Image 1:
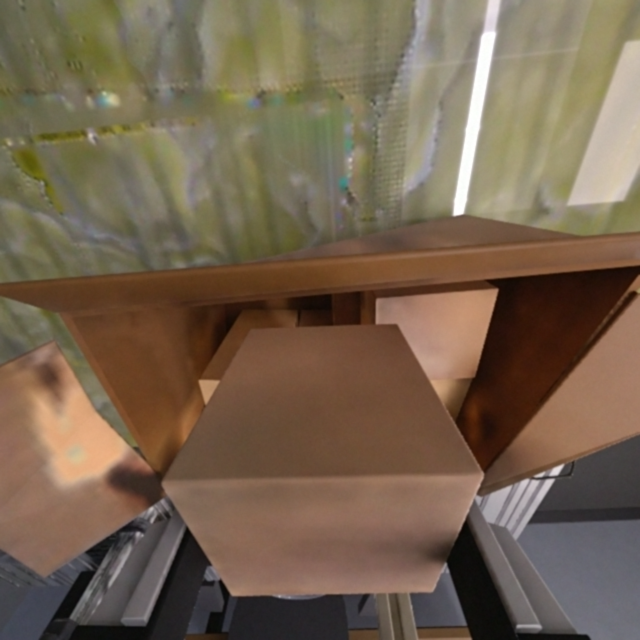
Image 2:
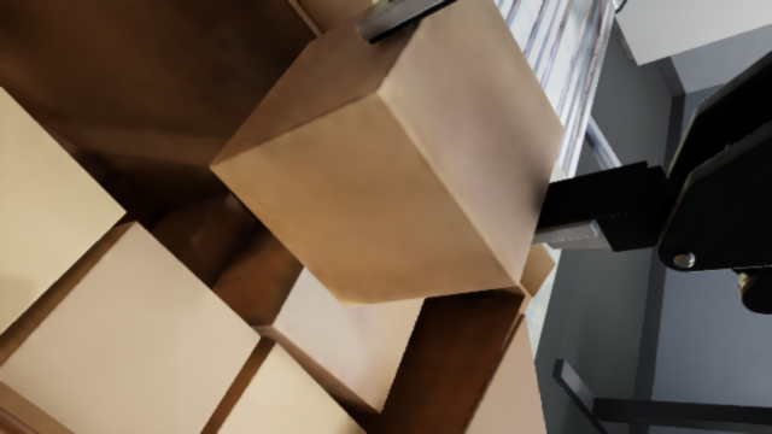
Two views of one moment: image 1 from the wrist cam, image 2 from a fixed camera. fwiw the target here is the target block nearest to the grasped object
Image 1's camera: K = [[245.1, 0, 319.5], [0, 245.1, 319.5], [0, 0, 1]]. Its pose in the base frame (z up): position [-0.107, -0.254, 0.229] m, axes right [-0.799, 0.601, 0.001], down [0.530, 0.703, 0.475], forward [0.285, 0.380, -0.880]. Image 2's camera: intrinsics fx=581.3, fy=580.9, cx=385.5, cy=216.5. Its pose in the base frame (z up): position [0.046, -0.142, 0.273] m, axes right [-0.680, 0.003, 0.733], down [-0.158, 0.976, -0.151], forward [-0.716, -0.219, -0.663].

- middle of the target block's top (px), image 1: (348, 304)
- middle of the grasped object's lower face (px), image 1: (326, 381)
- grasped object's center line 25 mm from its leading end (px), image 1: (328, 430)
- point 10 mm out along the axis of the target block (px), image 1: (349, 310)
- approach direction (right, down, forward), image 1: [0.00, -0.47, 0.88]
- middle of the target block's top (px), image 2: (209, 253)
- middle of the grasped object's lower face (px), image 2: (326, 173)
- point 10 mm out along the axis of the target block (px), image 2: (222, 251)
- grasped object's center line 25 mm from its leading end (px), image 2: (388, 154)
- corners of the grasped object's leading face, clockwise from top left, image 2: (309, 42), (412, 179), (344, 308), (204, 164)
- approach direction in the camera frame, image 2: [-0.73, 0.15, 0.66]
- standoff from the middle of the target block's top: 86.6 mm
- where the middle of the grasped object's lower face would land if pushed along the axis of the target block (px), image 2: (181, 217)
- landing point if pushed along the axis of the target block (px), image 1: (323, 301)

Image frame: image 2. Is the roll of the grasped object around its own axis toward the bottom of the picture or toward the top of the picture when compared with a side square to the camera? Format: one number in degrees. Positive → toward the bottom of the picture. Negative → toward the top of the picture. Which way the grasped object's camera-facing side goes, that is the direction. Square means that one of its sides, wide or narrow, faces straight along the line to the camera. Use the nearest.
30

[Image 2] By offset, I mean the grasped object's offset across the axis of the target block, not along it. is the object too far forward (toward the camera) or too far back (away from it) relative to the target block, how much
too far forward, 7.7 mm
